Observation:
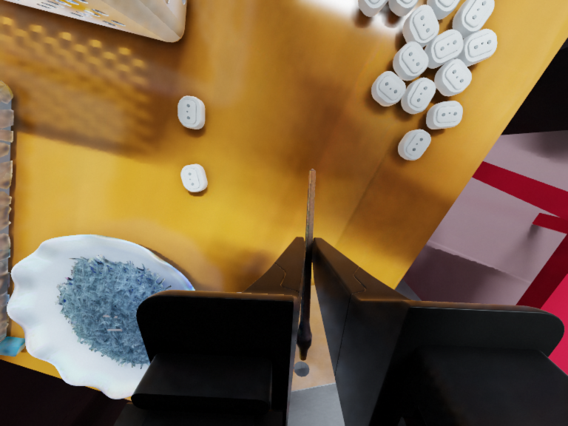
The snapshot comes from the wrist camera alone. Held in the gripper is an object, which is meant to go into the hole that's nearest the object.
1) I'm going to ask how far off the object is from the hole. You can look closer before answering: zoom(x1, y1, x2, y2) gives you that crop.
zoom(260, 300, 360, 400)
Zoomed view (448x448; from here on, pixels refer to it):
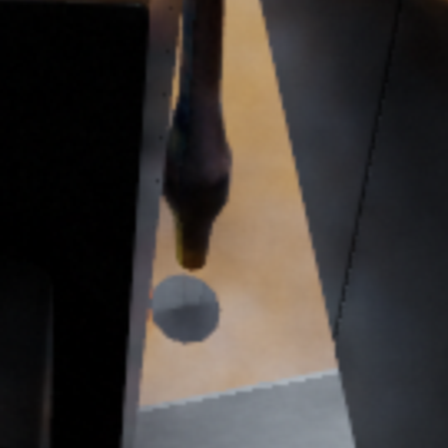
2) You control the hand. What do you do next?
Tilt the object's tail end 4° closer to the camera, pivoting on its leading end. Move the object 2.2 mm farther from the camera. Then push it straight in.
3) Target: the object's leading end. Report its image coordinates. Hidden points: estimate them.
x=191, y=257
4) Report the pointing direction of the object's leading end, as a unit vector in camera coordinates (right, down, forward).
[-0.03, 0.98, 0.20]
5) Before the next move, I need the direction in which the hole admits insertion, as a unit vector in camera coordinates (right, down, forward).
[-0.03, 0.96, 0.28]
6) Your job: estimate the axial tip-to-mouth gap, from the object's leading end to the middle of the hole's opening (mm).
11.5
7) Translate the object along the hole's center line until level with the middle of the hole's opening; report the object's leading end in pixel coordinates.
x=186, y=324
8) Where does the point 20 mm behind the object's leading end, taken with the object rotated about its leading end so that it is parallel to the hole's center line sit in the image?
x=200, y=133
